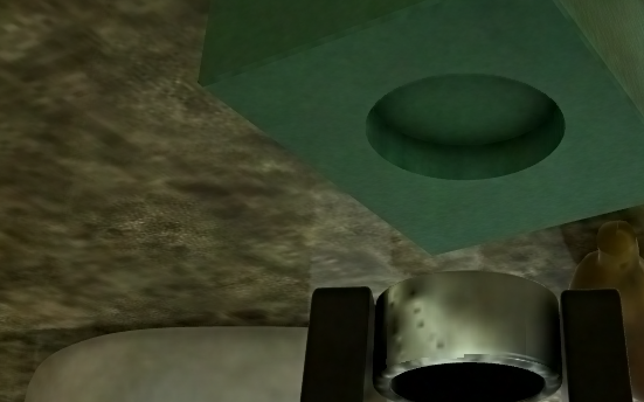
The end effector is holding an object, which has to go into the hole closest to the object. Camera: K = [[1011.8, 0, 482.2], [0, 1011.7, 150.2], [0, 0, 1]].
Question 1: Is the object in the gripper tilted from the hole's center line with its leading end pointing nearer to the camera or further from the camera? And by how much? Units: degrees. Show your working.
If it were straight, the object would be seen about 68° from end-on
It's seen about 69° from end-on
Its rear end leans 69 - 68 = 1° further from the camera, so its leading end points nearer to the camera
=> 1° nearer
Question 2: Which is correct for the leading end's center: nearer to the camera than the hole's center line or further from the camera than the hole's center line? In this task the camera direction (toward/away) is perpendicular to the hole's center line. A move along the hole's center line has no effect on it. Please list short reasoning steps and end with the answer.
Leading end at (467, 305), hole at (465, 131)
Gap along the axis ≈ 29.7 mm
Pushed straight in, it lands at (465, 114)
Its miss has a component of 16.5 px nearer to the camera
Scale that way ≈ 3.65 px/mm
Offset = 16.5 / 3.65 = 4.5 mm
=> Nearer
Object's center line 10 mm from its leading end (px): (467, 380)
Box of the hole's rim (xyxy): [365, 73, 565, 180]
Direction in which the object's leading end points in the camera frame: [-0.01, -0.87, 0.50]
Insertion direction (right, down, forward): [-0.02, -0.86, 0.52]
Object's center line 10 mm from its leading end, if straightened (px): (468, 379)
